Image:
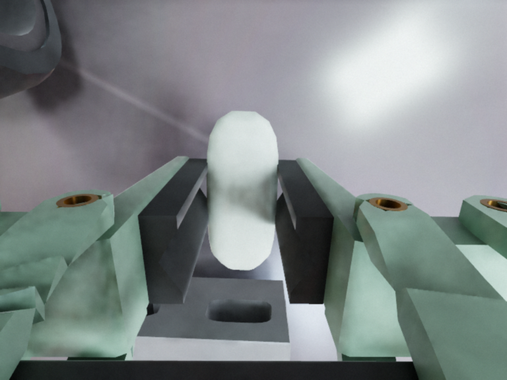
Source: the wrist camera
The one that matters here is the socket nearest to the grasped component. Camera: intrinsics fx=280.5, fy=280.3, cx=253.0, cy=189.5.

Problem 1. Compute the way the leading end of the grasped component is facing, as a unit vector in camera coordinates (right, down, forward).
[-0.03, 0.97, 0.23]
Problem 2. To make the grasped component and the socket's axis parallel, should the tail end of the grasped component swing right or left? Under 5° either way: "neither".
neither
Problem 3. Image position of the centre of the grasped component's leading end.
[240, 267]
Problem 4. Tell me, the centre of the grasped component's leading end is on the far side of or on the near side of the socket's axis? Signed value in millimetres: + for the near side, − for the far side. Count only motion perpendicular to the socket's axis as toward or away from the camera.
-1.8
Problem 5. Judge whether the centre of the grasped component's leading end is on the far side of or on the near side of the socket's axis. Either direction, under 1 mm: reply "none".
Far side
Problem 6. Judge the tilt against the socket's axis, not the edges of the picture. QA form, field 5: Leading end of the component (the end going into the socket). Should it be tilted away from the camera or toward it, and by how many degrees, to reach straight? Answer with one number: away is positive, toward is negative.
1.7°
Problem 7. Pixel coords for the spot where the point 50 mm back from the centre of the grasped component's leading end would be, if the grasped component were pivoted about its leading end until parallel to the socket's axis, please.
[242, 135]
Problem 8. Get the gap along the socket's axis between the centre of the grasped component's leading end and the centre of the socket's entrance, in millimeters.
17.8 mm
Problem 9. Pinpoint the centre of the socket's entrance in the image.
[239, 310]
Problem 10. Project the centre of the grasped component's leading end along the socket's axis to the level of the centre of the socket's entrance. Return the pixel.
[240, 307]
